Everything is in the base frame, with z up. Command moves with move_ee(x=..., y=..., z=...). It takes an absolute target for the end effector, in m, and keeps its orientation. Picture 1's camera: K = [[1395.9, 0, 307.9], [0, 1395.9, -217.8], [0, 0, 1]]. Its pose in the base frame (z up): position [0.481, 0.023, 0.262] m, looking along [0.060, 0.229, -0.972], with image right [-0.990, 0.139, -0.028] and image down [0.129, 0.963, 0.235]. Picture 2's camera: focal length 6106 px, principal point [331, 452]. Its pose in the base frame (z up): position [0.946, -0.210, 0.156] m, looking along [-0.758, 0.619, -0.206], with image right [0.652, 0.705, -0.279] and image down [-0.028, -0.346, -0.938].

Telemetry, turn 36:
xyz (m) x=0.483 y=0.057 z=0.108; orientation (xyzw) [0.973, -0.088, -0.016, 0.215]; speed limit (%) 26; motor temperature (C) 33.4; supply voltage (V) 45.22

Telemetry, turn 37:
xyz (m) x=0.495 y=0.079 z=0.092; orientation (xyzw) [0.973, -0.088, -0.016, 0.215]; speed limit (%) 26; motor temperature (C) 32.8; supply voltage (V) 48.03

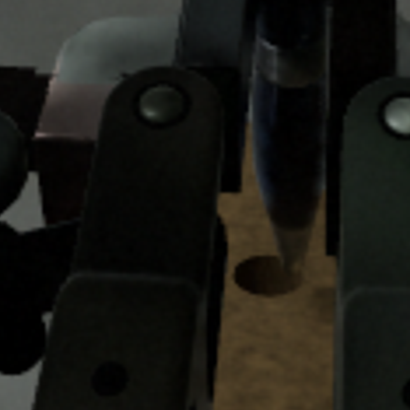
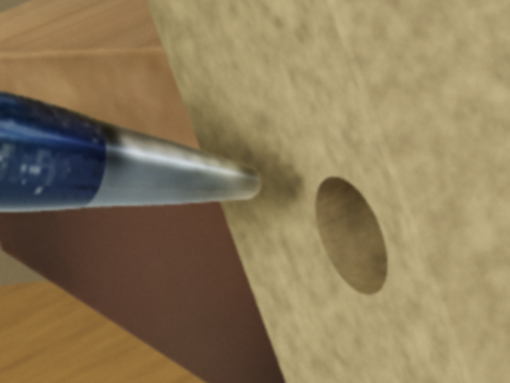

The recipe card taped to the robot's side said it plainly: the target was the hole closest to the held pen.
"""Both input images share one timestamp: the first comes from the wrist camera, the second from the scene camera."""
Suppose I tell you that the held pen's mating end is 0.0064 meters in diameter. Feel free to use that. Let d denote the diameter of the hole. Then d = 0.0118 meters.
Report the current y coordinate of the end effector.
0.079 m
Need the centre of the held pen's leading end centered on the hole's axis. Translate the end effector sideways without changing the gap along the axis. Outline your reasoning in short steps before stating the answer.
Now at x=0.495 y=0.079 z=0.092
Move by x=0.004 y=-0.001 z=-0.007
x: 0.495 + 0.004 = 0.499
y: 0.079 - 0.001 = 0.078
z: 0.092 - 0.007 = 0.085
Answer: move_ee(x=0.499, y=0.078, z=0.085)
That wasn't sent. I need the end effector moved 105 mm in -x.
move_ee(x=0.390, y=0.079, z=0.092)
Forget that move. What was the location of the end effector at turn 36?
x=0.483 y=0.057 z=0.108
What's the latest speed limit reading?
26%
